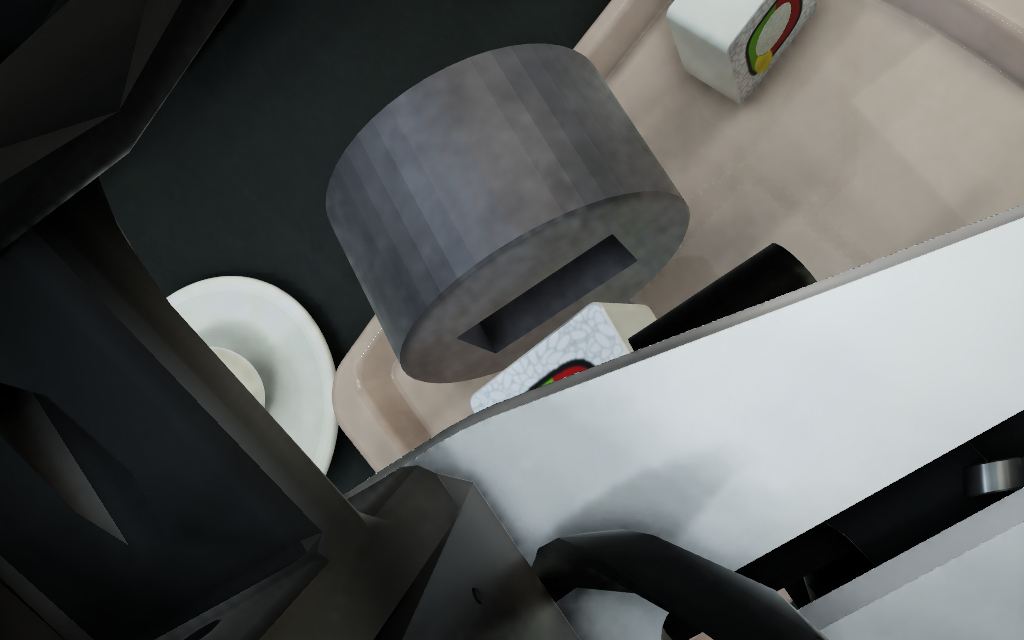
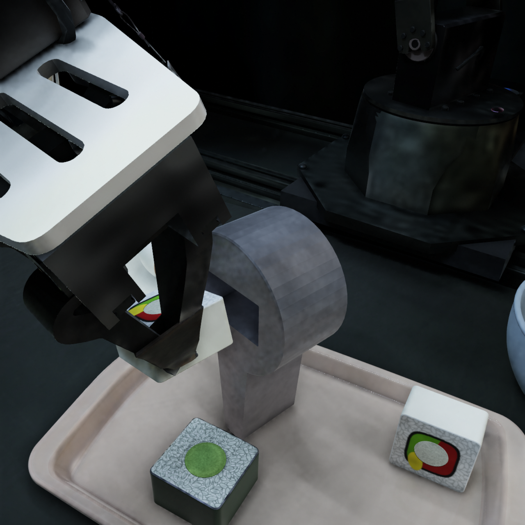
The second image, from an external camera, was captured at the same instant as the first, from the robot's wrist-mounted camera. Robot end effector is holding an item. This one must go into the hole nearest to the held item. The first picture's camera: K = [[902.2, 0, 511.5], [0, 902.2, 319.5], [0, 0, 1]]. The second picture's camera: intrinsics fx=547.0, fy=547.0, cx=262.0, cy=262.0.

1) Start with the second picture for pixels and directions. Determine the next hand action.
Twist the item 16 deg clockwise, as seen from its back end. Move the item 3.4 mm down in the image and 2.7 mm closer to the camera. Then push it straight in.
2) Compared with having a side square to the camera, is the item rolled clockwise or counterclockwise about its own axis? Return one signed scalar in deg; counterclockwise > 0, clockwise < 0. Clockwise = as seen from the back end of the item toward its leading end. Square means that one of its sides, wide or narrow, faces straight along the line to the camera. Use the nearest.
-27
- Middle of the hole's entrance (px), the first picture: (549, 298)
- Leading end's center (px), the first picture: (555, 349)
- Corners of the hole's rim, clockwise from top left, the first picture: (455, 338), (612, 233), (638, 260), (495, 353)
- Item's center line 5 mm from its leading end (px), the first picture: (566, 369)
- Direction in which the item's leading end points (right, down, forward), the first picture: [-0.46, -0.83, 0.32]
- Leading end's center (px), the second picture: (205, 309)
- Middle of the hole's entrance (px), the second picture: (230, 305)
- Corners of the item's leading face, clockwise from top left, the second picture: (177, 279), (225, 296), (235, 342), (188, 320)
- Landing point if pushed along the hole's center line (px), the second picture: (223, 300)
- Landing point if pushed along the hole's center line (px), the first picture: (532, 308)
